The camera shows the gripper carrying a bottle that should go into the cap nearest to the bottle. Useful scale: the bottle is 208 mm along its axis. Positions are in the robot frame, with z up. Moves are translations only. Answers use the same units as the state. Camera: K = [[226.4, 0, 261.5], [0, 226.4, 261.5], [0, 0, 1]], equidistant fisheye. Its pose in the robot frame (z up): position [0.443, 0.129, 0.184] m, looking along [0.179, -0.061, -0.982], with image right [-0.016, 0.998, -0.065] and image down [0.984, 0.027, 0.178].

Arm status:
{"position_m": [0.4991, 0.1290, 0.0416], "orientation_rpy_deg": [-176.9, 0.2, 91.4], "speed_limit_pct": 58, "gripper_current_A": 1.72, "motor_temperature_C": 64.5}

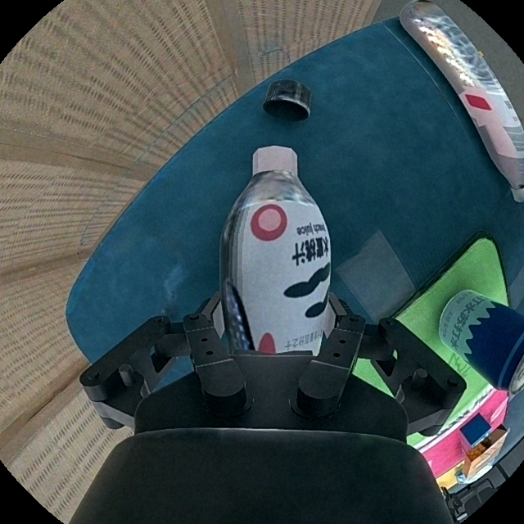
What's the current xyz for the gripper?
[0.4991, 0.1290, 0.0416]
